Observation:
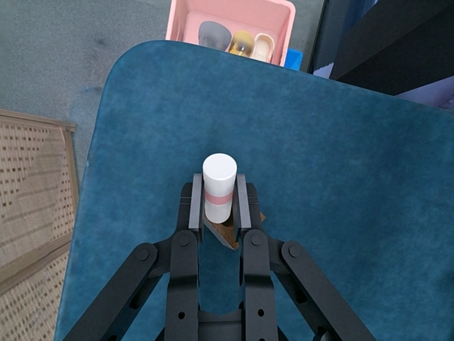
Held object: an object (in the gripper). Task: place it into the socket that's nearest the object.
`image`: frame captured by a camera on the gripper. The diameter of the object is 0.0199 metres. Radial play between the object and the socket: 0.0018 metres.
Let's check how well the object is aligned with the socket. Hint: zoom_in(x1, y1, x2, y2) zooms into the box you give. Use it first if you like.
zoom_in(160, 160, 290, 290)
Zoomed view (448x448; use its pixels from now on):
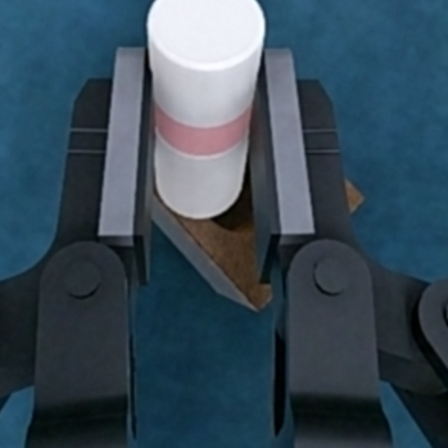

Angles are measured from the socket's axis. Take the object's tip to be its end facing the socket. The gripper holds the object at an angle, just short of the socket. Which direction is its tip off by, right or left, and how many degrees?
Right, 7 degrees

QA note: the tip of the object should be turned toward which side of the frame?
Left

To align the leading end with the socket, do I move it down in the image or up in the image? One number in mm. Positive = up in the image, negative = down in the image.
0

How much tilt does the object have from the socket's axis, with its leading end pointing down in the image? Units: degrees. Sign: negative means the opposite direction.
22

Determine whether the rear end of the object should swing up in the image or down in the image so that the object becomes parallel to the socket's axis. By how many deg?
down, 22°
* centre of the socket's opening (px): (244, 182)
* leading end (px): (199, 179)
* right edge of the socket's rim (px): (291, 183)
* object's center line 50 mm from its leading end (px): (204, 54)
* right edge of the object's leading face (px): (242, 177)
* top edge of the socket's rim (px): (243, 133)
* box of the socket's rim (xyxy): [196, 134, 291, 233]
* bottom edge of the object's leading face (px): (199, 220)
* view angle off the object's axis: 26°
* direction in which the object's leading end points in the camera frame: [-0.06, 0.60, 0.80]
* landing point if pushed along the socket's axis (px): (196, 180)
